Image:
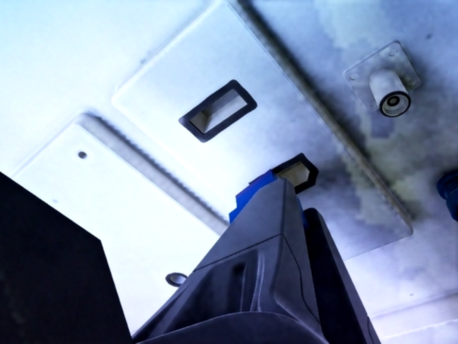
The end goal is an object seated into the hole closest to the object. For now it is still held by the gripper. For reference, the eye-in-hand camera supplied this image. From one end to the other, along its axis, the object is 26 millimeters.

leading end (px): (259, 189)
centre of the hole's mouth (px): (286, 181)
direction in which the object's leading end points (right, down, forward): [-0.06, -0.54, 0.84]
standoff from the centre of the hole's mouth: 0.31 cm
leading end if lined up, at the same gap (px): (286, 186)
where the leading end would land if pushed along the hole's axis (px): (259, 183)
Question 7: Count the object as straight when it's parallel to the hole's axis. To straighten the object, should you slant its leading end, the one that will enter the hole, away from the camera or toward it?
toward
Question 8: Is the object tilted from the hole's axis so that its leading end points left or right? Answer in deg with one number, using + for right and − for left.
-9
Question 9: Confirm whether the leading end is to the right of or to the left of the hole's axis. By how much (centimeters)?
0.97 cm left
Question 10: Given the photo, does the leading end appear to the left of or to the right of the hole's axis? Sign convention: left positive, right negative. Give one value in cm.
+0.97
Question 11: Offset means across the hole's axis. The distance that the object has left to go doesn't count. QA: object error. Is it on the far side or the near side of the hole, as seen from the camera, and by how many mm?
Far side, 0.9 mm
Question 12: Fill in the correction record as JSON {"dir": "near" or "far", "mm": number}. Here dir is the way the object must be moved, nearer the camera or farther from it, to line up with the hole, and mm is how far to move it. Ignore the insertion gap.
{"dir": "near", "mm": 0.9}
